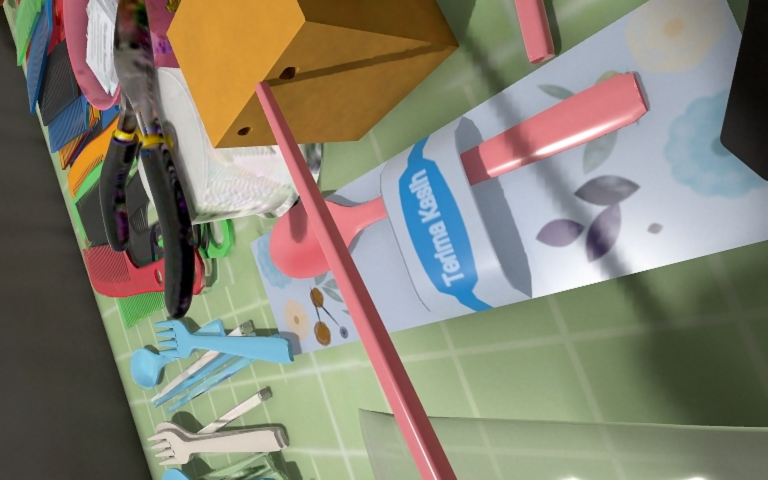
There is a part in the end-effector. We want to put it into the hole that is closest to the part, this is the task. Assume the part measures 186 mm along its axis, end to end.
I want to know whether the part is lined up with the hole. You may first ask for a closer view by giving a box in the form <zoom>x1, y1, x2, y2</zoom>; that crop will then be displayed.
<zoom>200, 50, 350, 200</zoom>
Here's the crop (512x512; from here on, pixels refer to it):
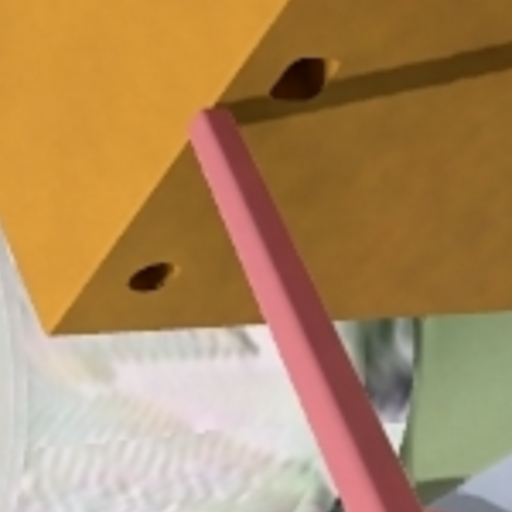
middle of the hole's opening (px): [304, 79]
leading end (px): [209, 122]
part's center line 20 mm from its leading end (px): [307, 336]
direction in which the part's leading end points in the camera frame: [-0.42, -0.87, 0.26]
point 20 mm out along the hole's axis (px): [405, 304]
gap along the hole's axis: 0.2 mm
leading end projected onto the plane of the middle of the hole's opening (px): [207, 119]
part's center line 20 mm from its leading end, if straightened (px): [308, 349]
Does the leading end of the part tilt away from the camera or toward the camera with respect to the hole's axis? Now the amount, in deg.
away, 5.8°
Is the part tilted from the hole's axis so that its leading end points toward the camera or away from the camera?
away
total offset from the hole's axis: 8.0 mm
